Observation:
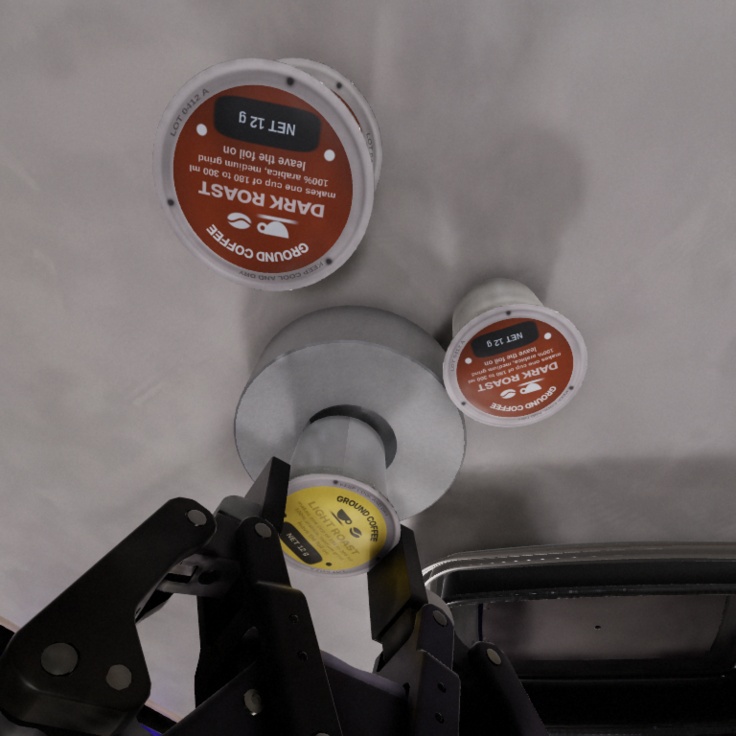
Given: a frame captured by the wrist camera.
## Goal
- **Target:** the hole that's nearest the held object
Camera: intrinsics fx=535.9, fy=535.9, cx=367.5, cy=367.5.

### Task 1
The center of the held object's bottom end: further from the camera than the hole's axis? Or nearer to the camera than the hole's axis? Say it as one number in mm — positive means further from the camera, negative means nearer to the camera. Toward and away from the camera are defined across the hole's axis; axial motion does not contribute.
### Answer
3.0
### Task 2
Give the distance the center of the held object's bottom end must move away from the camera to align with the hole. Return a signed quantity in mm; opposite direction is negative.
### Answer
-3.0
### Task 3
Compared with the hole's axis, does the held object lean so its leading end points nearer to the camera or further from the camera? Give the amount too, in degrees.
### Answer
0 deg
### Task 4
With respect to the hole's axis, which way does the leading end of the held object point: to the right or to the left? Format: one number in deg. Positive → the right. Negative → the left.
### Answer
0
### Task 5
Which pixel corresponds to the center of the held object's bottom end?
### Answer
(341, 450)
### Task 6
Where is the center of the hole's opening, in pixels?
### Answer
(348, 444)
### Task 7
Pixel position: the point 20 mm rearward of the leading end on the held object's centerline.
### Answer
(336, 482)
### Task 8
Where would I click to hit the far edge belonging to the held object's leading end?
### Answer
(336, 482)
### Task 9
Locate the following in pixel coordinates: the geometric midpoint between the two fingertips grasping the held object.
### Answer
(330, 509)
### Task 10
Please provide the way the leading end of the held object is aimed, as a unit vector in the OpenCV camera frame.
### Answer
[0.05, -0.50, 0.87]
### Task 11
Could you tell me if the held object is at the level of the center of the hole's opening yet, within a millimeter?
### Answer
Yes
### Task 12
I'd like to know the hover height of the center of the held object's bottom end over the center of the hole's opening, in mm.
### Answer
0.6 mm
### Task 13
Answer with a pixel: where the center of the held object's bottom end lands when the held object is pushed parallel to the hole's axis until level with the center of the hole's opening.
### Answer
(341, 449)
